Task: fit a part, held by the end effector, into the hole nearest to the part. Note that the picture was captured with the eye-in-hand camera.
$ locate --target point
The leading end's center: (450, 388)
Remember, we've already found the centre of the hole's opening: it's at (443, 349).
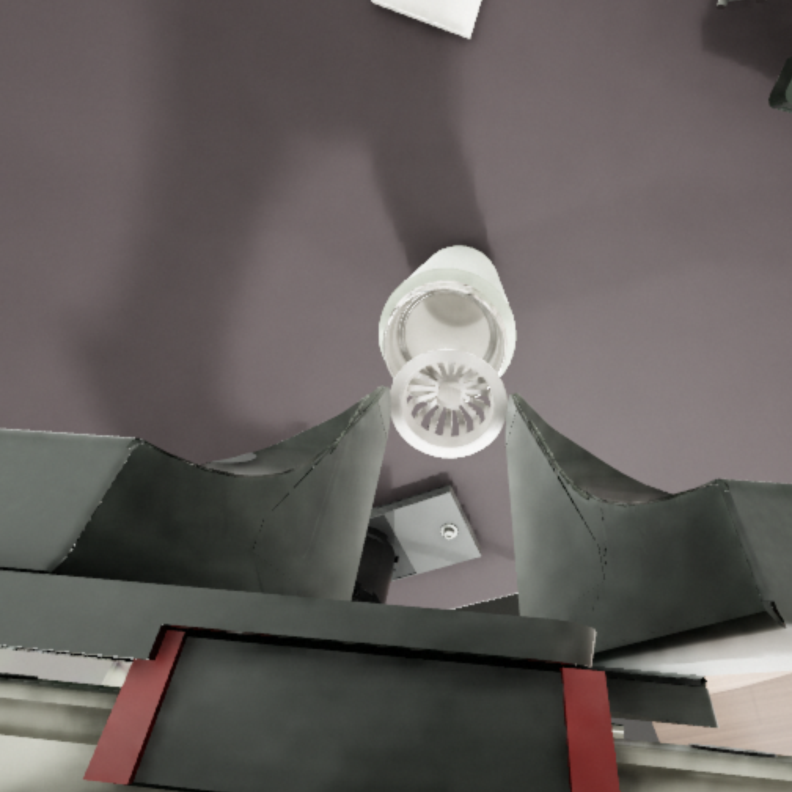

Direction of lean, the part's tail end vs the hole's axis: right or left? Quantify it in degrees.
0°
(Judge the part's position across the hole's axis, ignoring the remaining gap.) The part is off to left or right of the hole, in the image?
Right
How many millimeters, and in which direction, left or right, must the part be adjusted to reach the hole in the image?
5 mm, left
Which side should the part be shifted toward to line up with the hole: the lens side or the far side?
the lens side
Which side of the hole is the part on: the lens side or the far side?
the far side
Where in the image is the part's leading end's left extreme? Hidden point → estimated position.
(411, 381)
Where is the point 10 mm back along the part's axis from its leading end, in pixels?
(448, 398)
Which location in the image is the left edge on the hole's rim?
(385, 338)
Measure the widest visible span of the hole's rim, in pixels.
118 px
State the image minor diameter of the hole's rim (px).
113 px
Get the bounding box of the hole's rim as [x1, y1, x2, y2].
[385, 290, 503, 403]
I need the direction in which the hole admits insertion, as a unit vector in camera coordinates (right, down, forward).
[0.08, -0.34, 0.94]
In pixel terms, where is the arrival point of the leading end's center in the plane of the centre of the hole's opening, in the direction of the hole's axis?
(451, 379)
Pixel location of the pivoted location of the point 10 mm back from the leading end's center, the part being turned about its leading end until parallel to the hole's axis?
(448, 398)
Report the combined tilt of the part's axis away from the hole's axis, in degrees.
0°
